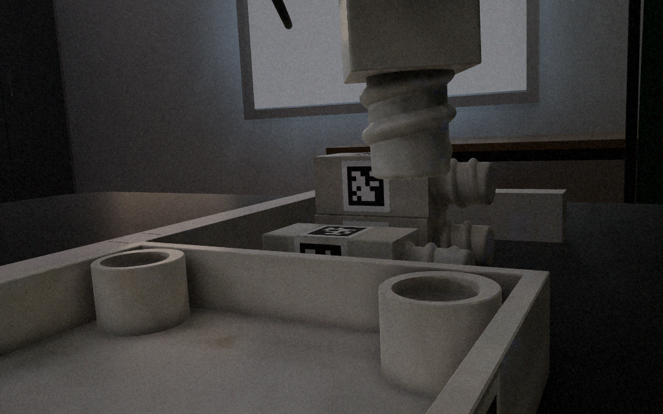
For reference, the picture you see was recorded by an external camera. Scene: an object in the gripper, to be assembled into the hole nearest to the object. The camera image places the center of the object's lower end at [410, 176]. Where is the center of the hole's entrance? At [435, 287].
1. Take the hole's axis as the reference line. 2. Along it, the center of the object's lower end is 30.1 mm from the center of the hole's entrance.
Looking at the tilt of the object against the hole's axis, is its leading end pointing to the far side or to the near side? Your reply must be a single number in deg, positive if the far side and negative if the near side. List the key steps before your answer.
If it were straight, the object would be seen about 85° from end-on
It's seen about 86° from end-on
Its upper end leans 86 - 85 = 1° to the far side, so its leading end points to the near side
=> -1
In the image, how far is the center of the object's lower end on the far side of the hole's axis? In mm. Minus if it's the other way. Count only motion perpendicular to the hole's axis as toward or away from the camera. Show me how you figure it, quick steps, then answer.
Leading end at [410, 176], hole at [435, 287]
Gap along the axis ≈ 30.1 mm
Pushed straight in, it lands at [414, 289]
Its miss has a component of 1.7 px to the near side
Scale that way ≈ 1.08 px/mm
Offset = 1.7 / 1.08 = 1.6 mm
=> -1.6
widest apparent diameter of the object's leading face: 79 px
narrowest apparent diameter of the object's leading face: 6 px
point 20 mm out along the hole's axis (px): [434, 213]
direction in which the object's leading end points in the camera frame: [0.07, 0.99, 0.12]
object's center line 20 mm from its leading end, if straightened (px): [408, 97]
